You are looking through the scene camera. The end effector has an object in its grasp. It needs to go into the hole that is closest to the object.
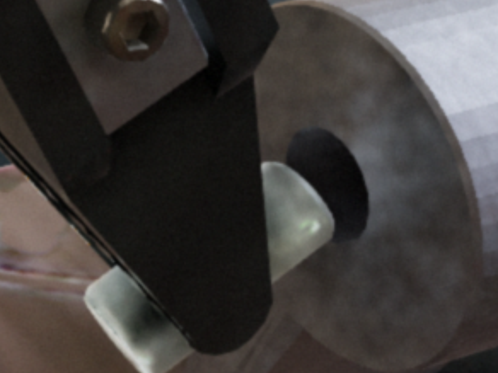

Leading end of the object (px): (303, 195)
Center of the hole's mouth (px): (325, 185)
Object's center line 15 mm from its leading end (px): (177, 290)
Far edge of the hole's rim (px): (291, 194)
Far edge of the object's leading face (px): (286, 194)
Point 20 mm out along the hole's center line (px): (139, 233)
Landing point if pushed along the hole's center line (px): (330, 188)
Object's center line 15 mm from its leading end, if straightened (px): (163, 231)
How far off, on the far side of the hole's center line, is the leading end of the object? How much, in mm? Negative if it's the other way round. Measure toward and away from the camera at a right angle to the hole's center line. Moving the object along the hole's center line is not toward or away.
0
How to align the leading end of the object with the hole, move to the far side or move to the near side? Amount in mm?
0 mm
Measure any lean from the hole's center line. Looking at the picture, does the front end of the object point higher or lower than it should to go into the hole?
higher
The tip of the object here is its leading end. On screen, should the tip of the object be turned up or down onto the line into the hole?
down
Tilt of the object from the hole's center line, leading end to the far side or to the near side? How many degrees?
Near side, 17°
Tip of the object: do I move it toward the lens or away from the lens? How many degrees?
Away from the lens, 17°
